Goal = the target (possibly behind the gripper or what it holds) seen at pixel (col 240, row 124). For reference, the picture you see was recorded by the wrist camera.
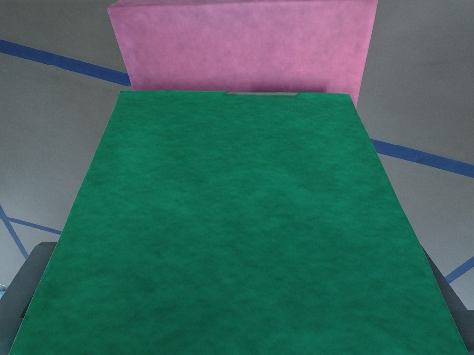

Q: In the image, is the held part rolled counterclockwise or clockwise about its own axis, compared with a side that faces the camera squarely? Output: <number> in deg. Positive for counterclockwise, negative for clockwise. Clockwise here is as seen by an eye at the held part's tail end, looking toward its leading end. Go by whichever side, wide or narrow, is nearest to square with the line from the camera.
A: -4
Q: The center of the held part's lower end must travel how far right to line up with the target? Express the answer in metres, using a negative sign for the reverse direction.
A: -0.0027
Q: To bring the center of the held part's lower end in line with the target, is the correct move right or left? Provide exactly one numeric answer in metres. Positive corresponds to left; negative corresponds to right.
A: +0.0027
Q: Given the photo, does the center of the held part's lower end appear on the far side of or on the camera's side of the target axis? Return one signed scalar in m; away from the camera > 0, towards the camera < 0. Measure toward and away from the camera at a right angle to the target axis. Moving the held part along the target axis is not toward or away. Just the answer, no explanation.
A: +0.0075
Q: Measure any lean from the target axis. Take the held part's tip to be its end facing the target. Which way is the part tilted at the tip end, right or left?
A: Left
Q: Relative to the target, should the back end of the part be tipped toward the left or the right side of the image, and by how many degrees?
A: Toward the left side, 14 degrees
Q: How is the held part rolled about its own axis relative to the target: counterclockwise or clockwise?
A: Clockwise
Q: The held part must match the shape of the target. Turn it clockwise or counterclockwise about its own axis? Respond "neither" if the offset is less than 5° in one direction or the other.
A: Counterclockwise
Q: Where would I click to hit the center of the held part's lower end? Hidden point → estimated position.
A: [233, 180]
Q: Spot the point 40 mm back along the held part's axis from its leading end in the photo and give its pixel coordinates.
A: [243, 353]
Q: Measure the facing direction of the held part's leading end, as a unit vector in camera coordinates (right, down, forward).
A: [-0.05, -0.72, 0.69]
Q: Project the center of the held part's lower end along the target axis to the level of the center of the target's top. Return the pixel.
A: [243, 147]
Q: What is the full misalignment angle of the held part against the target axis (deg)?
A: 14°
